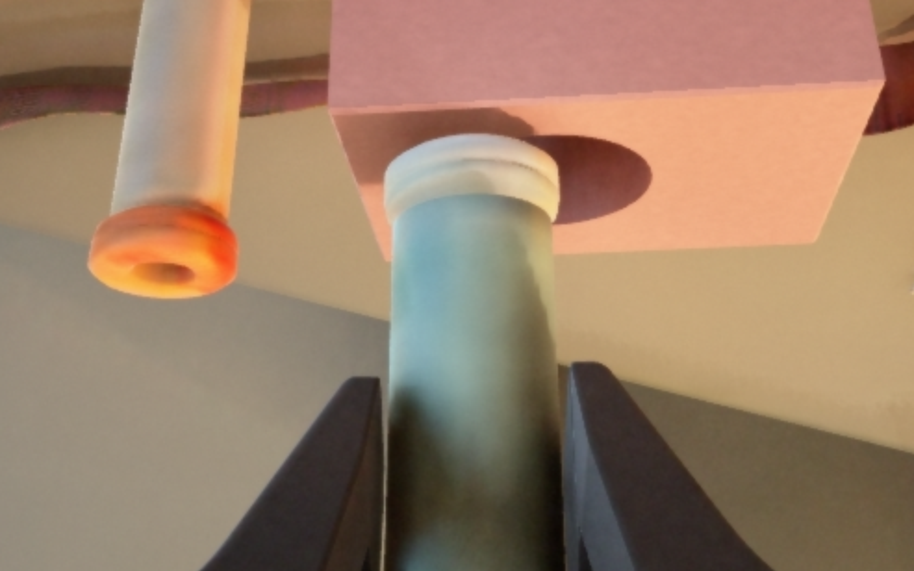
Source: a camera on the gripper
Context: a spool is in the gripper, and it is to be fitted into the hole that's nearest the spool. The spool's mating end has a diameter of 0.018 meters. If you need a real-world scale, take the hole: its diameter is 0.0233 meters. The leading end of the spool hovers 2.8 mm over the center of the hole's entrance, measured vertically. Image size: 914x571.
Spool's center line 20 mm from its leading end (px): (472, 354)
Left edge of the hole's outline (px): (443, 186)
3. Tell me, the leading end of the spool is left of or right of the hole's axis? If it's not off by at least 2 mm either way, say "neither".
Left
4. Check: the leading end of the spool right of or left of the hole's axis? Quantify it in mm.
8 mm left
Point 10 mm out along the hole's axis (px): (551, 266)
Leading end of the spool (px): (471, 168)
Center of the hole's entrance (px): (547, 183)
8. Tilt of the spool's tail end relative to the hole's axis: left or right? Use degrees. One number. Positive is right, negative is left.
0
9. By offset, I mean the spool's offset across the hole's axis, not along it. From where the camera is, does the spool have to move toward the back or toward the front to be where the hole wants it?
back
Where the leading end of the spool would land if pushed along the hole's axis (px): (471, 145)
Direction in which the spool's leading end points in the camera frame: [0.00, -0.88, 0.47]
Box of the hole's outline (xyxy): [444, 134, 652, 225]
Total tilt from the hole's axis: 1 degree
